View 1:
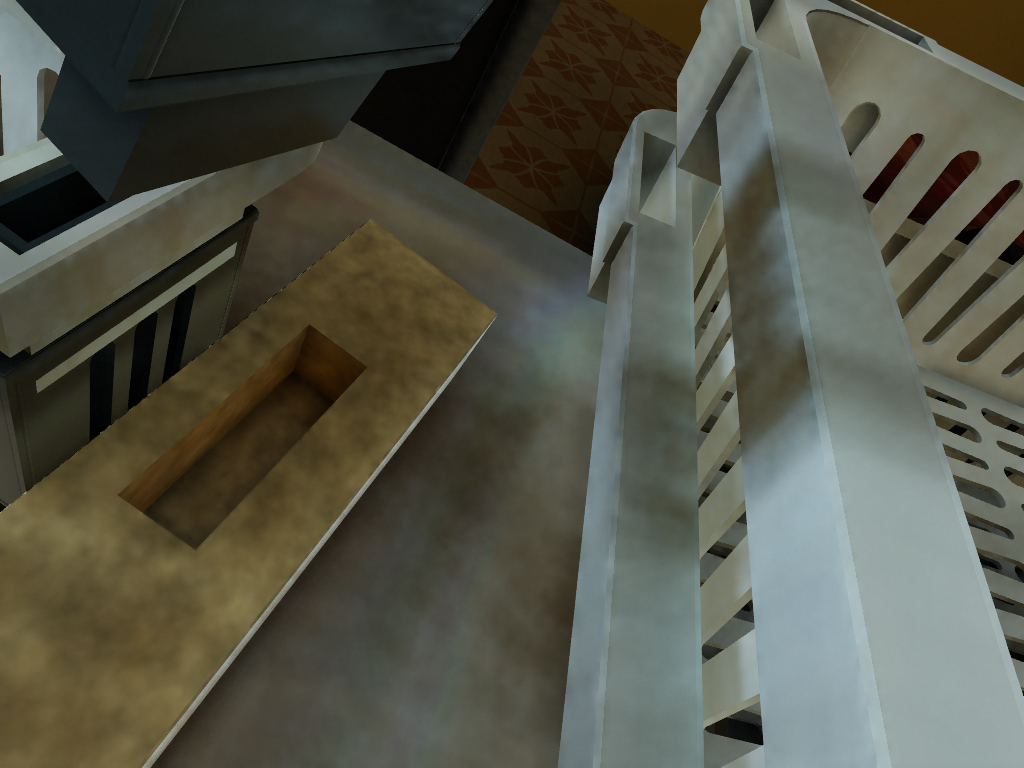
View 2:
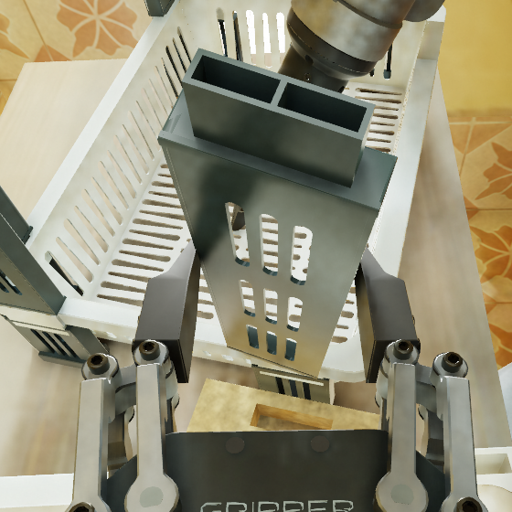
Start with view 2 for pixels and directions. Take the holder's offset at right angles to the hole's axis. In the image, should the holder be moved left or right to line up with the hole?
Right

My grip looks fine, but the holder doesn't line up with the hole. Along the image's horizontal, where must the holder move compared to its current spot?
To the right of it.

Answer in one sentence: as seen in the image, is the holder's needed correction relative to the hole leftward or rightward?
Its needed correction is rightward.

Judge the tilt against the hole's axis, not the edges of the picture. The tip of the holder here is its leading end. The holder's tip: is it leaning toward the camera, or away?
away

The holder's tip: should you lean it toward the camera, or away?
toward

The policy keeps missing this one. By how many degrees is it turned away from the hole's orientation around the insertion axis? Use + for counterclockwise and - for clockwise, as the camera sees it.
-5.0°

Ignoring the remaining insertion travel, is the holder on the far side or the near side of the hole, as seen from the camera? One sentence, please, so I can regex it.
It is on the far side.

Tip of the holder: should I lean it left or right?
Right.

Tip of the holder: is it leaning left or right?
Left.

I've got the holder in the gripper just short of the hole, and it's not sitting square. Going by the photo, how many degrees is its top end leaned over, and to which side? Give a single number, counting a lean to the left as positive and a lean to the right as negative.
-2.8°
